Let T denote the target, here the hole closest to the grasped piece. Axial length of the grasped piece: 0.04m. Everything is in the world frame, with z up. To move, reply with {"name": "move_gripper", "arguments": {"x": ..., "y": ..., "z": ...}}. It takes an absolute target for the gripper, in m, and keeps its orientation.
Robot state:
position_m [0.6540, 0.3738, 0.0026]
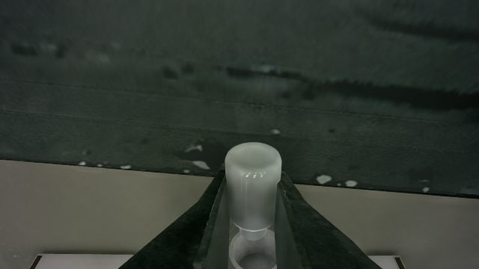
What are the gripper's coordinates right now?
[0.6540, 0.3738, 0.0026]
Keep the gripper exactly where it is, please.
{"name": "move_gripper", "arguments": {"x": 0.6540, "y": 0.3738, "z": 0.0026}}
